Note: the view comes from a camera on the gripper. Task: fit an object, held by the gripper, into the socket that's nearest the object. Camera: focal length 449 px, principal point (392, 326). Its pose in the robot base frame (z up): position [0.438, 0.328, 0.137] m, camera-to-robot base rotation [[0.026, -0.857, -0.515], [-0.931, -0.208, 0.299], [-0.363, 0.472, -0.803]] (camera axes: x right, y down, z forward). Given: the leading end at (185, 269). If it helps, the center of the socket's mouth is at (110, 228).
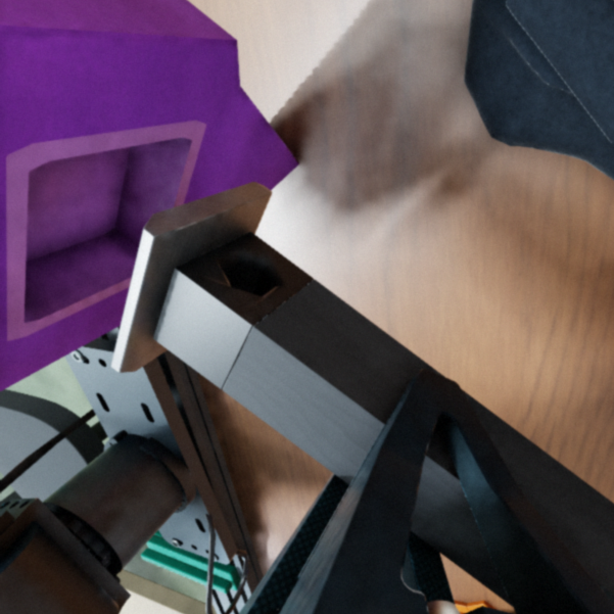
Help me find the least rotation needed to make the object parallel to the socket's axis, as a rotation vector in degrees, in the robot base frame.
[-1, 0, -2]

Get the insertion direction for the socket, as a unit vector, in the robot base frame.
[0.52, 0.85, 0.00]

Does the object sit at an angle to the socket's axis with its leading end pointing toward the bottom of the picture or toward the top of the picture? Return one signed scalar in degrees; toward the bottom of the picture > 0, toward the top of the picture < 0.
2

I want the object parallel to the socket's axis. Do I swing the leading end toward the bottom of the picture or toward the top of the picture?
Up

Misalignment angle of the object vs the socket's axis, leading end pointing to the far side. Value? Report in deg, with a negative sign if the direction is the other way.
1

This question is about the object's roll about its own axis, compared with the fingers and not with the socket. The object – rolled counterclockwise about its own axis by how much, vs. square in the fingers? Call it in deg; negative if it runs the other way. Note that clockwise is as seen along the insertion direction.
-2

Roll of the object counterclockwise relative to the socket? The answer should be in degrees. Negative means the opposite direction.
-2

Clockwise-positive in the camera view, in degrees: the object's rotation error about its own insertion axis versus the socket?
2°

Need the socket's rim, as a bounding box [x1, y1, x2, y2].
[23, 135, 193, 326]

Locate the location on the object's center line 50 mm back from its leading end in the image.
(331, 378)

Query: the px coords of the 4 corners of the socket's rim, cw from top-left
(28, 164), (193, 135), (157, 265), (23, 326)

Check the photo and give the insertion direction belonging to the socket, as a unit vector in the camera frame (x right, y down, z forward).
[-0.78, -0.62, -0.01]

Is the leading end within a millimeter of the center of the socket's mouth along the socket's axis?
No

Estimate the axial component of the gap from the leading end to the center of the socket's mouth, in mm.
22.5 mm

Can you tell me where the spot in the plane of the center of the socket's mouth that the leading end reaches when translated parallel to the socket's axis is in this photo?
(121, 218)

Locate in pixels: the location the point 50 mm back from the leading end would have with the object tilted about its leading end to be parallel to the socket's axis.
(328, 382)
